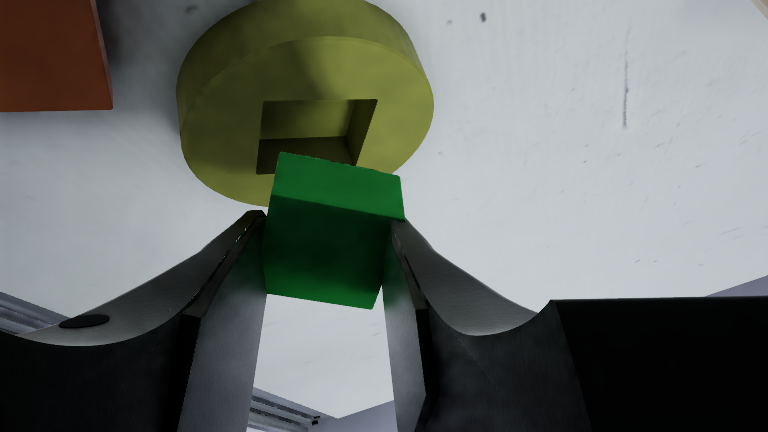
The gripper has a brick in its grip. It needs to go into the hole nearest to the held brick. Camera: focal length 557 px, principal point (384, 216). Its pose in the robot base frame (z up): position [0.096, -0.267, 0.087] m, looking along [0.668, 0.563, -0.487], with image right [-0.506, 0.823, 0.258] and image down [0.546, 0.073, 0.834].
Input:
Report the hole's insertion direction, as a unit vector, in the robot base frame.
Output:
[0.00, 0.00, -1.00]
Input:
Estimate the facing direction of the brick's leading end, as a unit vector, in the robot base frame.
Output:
[0.22, 0.36, -0.91]
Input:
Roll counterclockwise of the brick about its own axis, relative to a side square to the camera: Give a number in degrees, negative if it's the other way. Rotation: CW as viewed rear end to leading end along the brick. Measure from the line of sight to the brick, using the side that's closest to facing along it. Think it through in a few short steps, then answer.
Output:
Across its leading end, its midline runs from (282, 191) to (375, 209)
Square to the camera, that would run from (281, 197) to (376, 203)
So it's rolled about 9° clockwise
So: -9
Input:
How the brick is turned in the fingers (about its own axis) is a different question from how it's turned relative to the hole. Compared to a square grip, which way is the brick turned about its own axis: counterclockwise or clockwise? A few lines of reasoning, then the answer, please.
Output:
Across its leading end, its midline runs from (282, 191) to (375, 209)
Square in the fingers, that would run from (281, 200) to (376, 200)
So it's rolled about 13° clockwise
So: Clockwise
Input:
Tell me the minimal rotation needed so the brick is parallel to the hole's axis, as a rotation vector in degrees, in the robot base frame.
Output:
[-22, 13, 0]
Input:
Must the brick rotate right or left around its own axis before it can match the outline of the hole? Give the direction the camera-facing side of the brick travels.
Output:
Left
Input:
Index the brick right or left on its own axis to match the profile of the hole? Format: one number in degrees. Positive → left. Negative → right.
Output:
4
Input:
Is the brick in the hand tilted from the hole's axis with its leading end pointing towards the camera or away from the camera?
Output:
Away
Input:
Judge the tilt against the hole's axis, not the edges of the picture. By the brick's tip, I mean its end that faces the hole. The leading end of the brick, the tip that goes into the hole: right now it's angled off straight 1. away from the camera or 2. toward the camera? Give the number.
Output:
1
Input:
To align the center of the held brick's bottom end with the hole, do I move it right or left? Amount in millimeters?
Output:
Right, 0.2 mm
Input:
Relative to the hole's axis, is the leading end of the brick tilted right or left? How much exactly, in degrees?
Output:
Right, 10°
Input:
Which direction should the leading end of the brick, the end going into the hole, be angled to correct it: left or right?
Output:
left
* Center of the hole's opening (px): (314, 138)
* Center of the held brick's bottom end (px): (329, 200)
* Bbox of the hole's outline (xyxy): [255, 99, 378, 174]
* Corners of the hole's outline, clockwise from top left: (263, 100), (378, 99), (355, 168), (255, 174)
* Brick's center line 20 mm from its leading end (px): (326, 247)
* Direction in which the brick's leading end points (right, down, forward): [-0.04, -0.61, 0.79]
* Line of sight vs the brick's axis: 36°
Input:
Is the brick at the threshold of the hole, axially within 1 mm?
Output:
No
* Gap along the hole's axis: 22.7 mm
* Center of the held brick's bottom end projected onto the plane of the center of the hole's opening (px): (313, 138)
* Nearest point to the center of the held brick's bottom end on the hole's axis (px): (330, 200)
